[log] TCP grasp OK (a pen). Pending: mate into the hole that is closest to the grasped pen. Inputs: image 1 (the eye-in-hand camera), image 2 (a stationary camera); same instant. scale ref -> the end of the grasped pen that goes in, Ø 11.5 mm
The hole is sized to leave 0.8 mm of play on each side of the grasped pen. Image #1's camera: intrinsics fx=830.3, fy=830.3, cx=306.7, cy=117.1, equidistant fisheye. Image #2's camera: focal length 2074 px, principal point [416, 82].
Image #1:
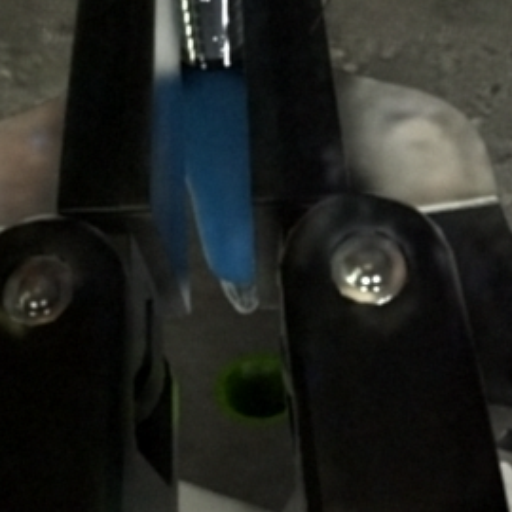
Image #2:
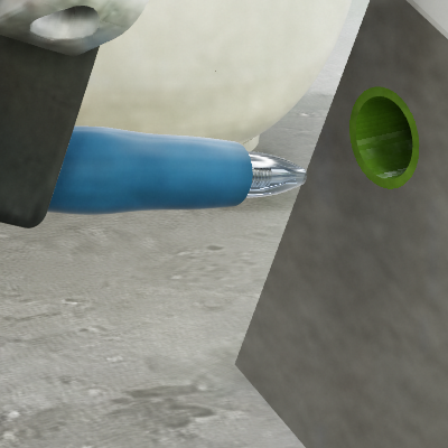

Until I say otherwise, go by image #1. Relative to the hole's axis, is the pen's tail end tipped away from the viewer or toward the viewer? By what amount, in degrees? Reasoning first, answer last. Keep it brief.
If it were straight, the pen would be seen about 45° from end-on
It's seen about 33° from end-on
Its tail end leans 45 - 33 = 12° toward the viewer, so its leading end points away from the viewer
Final answer: Toward, 12°
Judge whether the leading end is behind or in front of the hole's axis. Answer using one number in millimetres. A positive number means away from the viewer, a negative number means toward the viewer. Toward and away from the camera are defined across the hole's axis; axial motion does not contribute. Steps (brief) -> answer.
Image #1: leading end at [247, 306], hole at [261, 388]
Image #2: leading end at [300, 174], hole at [383, 137]
Let g be the gap along the axis, d the offset away from image #1's camera, and s the offset to the right in image #1
s ≈ -0.7 mm
In image #1 it looks 13.2 mm out along the axis: 0.63 g + 0.77 d = 13.2
In image #2 it looks 2.7 mm across the axis (down is positive): 0.96 d - 0.29 s = 2.7
Solving: g = 17.8 mm, d = 2.6 mm
Final answer: 2.6
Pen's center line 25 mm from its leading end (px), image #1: [234, 206]
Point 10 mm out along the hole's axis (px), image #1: [256, 350]
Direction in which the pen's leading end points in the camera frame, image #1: [0.01, 0.72, 0.69]
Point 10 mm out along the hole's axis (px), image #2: [335, 148]
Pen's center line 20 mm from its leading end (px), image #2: [195, 172]
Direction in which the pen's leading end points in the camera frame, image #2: [0.72, 0.05, 0.70]
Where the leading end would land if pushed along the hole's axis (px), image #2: [387, 154]
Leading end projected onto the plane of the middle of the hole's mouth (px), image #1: [256, 377]
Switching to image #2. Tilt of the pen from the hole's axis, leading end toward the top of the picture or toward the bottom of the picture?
Down
